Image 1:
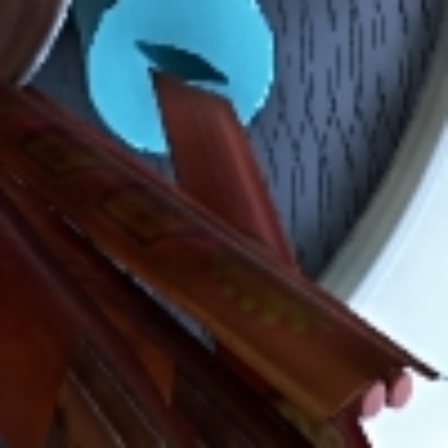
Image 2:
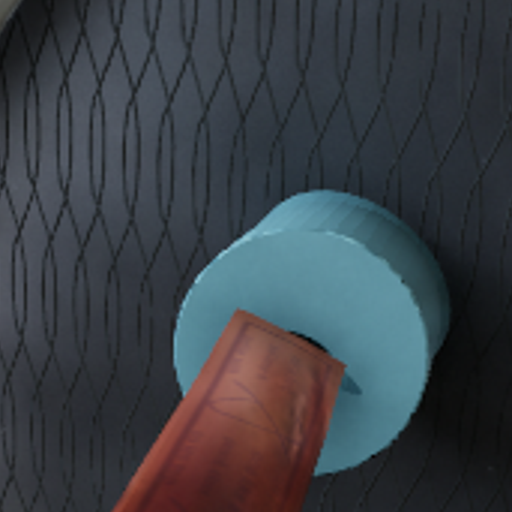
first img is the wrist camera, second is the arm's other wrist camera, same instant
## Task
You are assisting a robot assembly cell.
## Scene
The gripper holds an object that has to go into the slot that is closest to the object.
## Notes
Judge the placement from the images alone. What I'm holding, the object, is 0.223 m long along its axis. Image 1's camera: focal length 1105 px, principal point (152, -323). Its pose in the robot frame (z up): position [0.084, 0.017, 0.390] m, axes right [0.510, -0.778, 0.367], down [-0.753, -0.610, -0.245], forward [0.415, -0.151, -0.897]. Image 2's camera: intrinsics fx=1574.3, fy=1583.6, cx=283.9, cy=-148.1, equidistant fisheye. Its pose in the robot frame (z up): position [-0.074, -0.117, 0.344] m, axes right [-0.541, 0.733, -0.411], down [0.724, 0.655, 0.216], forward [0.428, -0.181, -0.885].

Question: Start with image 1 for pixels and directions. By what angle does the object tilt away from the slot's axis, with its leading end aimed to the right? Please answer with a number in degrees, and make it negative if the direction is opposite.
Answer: 0
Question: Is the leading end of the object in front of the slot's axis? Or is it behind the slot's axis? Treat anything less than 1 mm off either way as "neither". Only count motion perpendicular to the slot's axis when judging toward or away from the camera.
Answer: Behind
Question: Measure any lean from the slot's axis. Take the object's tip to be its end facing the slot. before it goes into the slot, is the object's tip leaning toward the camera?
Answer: no
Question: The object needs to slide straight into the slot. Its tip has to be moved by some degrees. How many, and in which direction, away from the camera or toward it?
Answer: 5 degrees, toward the camera.
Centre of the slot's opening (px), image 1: (181, 64)
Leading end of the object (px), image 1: (187, 81)
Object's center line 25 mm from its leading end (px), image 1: (199, 117)
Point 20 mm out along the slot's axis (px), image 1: (192, 97)
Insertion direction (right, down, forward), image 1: [-0.12, -0.09, 0.99]
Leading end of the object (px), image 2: (292, 335)
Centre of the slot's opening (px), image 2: (299, 354)
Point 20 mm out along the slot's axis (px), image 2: (285, 375)
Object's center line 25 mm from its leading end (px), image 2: (277, 370)
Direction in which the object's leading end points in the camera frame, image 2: [0.12, 0.03, 0.99]
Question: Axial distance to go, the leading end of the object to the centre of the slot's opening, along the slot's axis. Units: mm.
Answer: Can't tell exactly from this far: roughly 0 to 5 mm. A closer look would settle it.
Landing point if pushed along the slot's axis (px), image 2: (293, 334)
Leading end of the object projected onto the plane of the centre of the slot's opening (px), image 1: (186, 79)
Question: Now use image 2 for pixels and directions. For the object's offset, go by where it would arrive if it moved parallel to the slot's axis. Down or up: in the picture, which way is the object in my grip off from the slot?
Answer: up
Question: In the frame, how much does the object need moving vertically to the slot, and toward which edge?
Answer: 4.5 mm, toward the bottom edge
